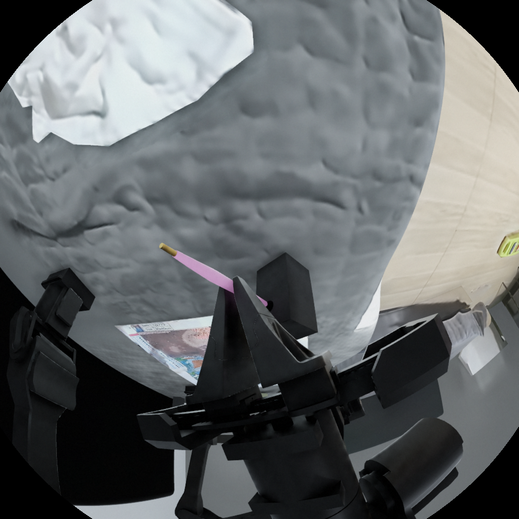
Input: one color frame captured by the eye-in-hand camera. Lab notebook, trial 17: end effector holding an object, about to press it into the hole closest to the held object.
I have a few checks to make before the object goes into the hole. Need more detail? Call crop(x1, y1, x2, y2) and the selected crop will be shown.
crop(220, 260, 320, 360)
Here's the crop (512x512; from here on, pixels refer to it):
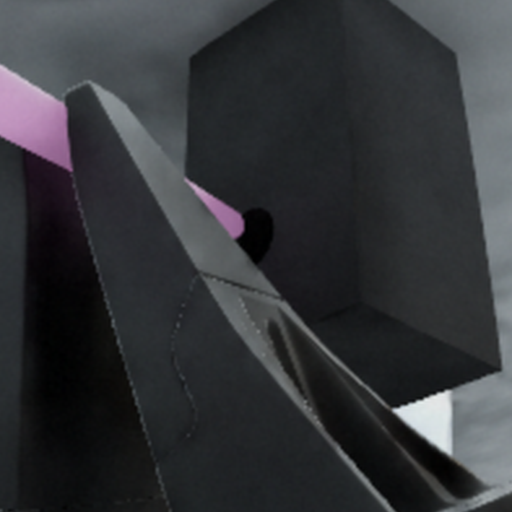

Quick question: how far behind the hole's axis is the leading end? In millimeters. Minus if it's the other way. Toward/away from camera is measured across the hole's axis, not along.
3.6

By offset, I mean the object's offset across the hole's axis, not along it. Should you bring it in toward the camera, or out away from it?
In toward the camera

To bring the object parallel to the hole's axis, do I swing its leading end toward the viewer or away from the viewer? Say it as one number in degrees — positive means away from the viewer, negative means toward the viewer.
-28

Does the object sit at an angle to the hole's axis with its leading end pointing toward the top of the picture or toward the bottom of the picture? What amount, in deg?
0°

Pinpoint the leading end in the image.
(231, 226)

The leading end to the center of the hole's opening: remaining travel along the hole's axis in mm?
2.0 mm

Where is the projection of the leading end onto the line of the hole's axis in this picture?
(240, 235)

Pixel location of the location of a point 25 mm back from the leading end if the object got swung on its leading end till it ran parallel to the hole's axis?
(122, 168)
